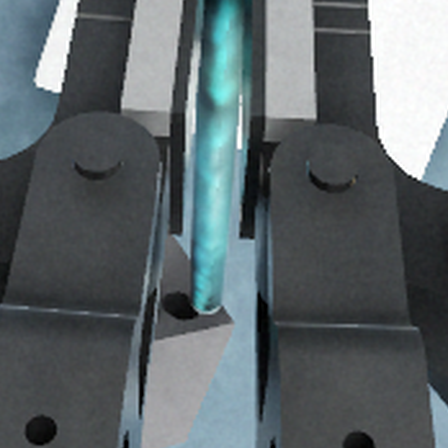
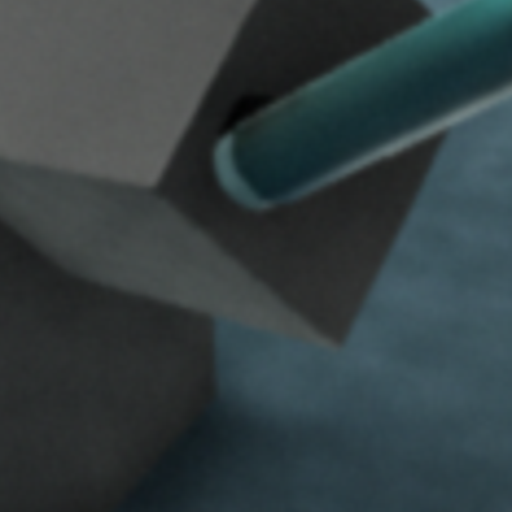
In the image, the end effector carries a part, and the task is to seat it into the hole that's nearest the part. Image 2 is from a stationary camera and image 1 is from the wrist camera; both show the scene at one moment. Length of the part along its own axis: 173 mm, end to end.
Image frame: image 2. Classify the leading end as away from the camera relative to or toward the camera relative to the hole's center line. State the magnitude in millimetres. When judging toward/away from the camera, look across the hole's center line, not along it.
toward, 3.5 mm
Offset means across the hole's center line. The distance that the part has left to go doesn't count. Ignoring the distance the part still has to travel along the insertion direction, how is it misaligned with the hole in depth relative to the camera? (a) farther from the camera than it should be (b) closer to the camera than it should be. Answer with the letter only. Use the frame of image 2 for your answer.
b
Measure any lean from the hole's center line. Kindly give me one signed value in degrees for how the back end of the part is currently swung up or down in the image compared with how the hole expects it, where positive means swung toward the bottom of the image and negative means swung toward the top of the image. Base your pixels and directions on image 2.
-28°
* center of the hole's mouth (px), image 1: (180, 306)
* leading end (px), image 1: (206, 300)
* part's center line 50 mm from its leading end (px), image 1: (212, 185)
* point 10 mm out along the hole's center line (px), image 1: (194, 270)
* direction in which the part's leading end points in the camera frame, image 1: [-0.05, 0.54, 0.84]
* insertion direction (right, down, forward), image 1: [-0.30, 0.81, 0.51]
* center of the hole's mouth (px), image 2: (255, 139)
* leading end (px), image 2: (239, 174)
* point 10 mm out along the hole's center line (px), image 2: (349, 154)
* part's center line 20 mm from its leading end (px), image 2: (430, 76)
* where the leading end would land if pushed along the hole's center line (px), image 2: (219, 171)
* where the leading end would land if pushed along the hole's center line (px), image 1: (202, 308)
